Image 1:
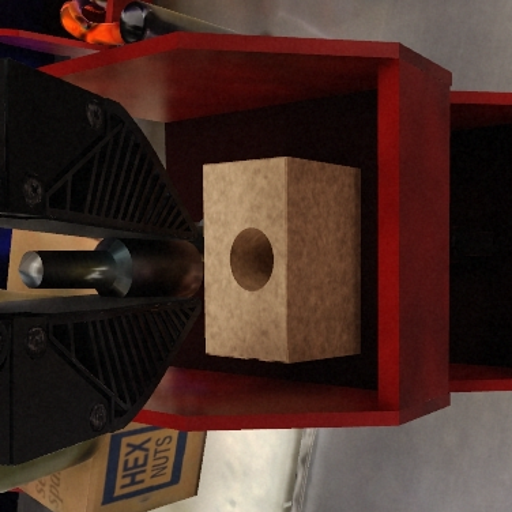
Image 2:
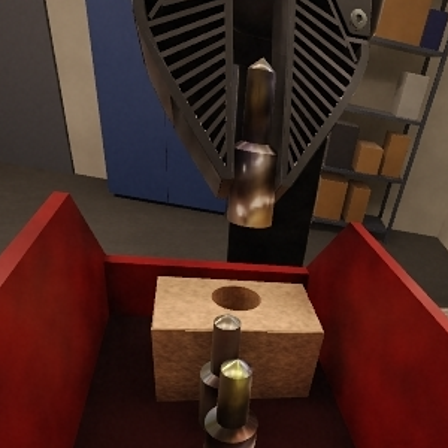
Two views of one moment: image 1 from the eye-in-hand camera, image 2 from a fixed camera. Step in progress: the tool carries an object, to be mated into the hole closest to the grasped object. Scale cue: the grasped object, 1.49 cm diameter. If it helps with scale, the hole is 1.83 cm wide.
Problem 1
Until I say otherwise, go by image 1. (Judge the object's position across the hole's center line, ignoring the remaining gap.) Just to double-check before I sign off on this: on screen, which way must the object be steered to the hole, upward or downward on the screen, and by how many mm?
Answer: Upward, 2.8 mm
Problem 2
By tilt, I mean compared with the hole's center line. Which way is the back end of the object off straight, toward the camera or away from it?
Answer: Toward the camera, by 6°.
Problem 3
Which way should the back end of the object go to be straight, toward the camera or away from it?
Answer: Away from the camera, by 6°.
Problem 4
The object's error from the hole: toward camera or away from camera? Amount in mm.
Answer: Toward camera, 4.4 mm.
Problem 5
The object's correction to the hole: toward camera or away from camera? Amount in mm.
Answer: Away from camera, 4.4 mm.
